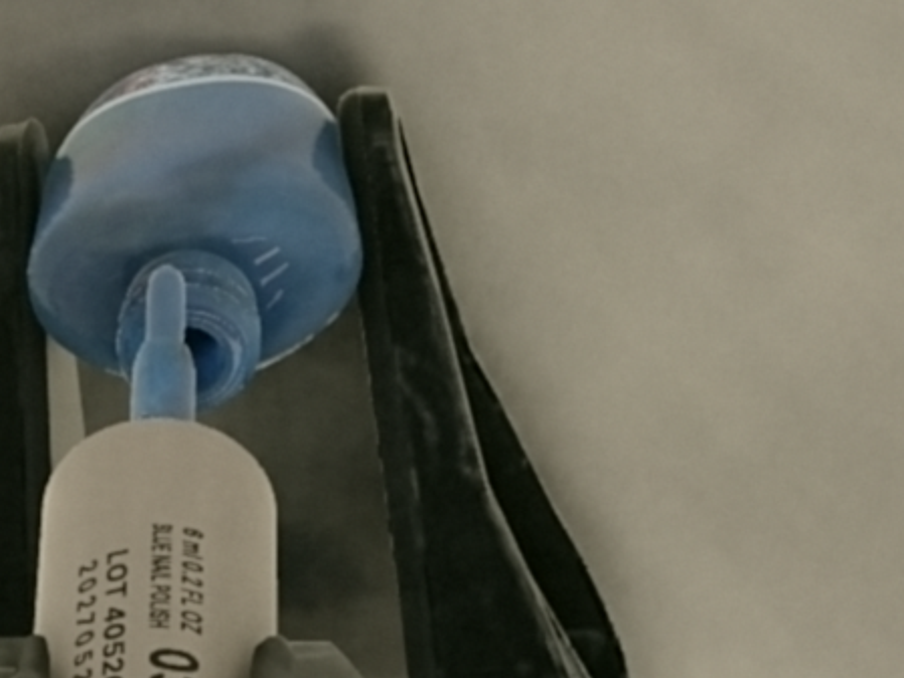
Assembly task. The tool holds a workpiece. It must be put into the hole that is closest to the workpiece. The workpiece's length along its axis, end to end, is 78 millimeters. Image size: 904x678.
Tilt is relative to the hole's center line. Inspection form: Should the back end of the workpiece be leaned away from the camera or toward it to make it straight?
The back end should be leaned 6° toward the camera.
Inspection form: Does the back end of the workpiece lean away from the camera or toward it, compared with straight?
The back end leans 6° away from the camera.
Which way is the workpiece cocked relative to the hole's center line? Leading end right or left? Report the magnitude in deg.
1 degree left
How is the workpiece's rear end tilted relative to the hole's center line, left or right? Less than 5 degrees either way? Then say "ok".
ok
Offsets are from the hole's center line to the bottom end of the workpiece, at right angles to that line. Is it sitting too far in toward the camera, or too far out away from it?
Too far in toward the camera
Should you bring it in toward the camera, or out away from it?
Out away from it
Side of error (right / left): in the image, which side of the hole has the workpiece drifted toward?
Left
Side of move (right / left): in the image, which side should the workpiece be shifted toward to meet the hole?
Right
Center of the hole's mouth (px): (187, 360)
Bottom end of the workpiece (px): (167, 272)
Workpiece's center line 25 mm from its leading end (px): (161, 440)
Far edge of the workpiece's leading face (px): (166, 286)
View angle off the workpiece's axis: 30 degrees
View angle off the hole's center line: 27 degrees
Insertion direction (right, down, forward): [0.05, -0.47, 0.88]
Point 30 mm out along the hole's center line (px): (179, 537)
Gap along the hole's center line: 3.3 mm
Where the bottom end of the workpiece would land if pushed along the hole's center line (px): (168, 256)
